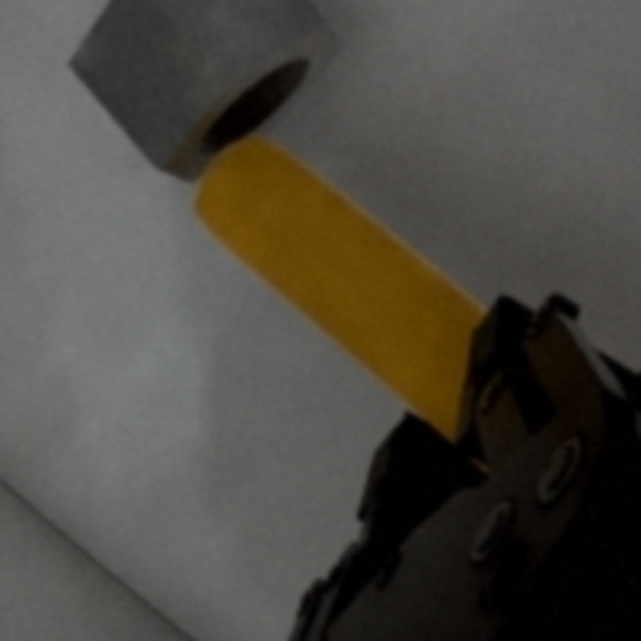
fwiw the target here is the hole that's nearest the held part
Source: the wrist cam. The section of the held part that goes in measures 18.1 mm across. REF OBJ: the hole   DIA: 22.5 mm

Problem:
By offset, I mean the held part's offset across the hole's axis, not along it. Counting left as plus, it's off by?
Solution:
10.6 mm

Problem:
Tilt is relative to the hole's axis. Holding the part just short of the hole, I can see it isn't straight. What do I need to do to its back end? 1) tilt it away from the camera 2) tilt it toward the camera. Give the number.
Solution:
1

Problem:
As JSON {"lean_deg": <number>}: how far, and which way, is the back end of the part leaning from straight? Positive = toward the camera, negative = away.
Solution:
{"lean_deg": 3}

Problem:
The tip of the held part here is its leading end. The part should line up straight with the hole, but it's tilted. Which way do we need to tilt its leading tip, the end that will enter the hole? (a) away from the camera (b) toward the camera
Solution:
b

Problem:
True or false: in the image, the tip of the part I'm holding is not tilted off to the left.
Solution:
False

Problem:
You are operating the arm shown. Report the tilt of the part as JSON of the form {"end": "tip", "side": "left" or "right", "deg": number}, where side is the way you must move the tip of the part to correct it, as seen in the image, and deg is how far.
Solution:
{"end": "tip", "side": "right", "deg": 10}
